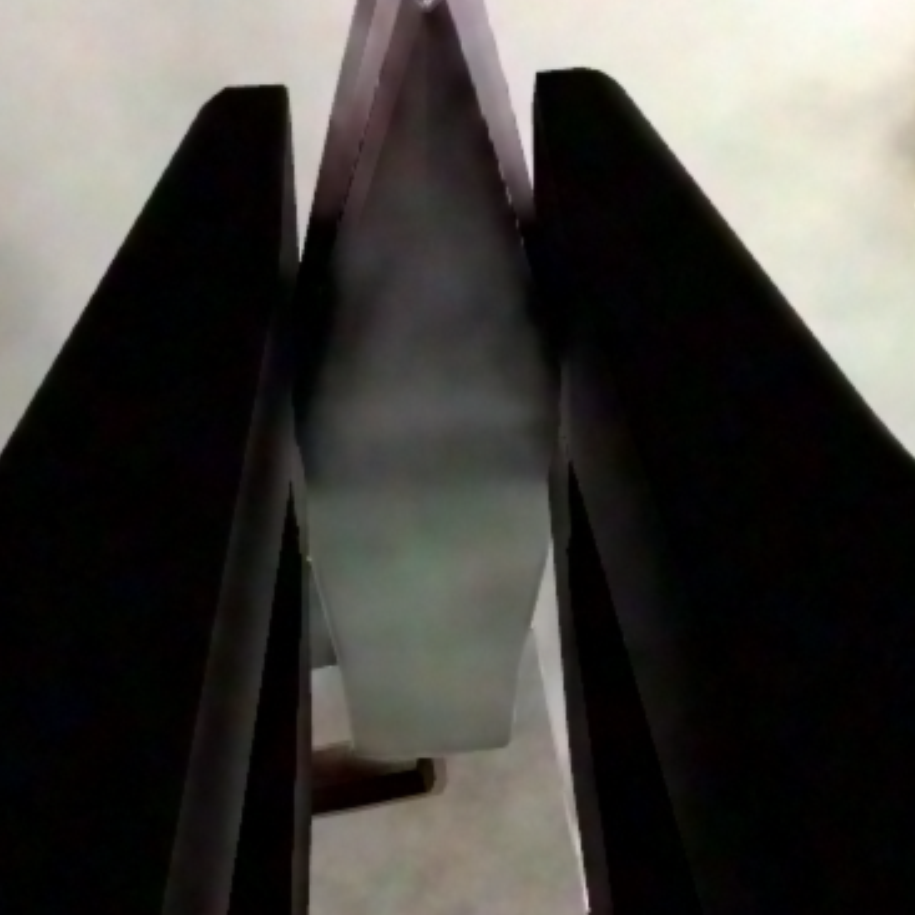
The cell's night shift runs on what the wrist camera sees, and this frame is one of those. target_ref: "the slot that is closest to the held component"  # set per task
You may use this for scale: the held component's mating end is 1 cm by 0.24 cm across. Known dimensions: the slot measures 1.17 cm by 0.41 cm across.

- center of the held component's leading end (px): (432, 738)
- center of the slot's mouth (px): (352, 775)
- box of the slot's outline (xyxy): [267, 729, 437, 822]
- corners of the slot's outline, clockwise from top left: (267, 760), (427, 729), (437, 791), (275, 822)
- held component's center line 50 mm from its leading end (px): (429, 571)

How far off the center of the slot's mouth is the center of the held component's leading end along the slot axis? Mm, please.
Hard to tell from nearly end-on: about 18 to 42 mm. A look from the side would help.
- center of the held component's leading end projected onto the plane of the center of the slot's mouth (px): (421, 802)
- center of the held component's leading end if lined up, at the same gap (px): (353, 709)

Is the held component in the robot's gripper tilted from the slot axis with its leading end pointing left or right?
right

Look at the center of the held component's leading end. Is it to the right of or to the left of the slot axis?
right

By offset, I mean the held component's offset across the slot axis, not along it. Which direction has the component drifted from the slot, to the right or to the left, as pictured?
It has drifted to the right.

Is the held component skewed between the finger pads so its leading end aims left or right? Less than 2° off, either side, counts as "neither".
neither

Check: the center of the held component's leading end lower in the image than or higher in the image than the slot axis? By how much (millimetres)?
lower, 2 mm

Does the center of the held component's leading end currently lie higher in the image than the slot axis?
no

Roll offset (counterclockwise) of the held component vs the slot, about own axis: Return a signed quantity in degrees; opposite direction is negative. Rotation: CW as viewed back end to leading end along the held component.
-7

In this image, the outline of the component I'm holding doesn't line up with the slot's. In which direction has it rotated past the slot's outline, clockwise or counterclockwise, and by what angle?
Clockwise, 7°.

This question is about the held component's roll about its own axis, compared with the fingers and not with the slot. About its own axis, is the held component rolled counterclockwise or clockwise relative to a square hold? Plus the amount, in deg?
clockwise, 1°
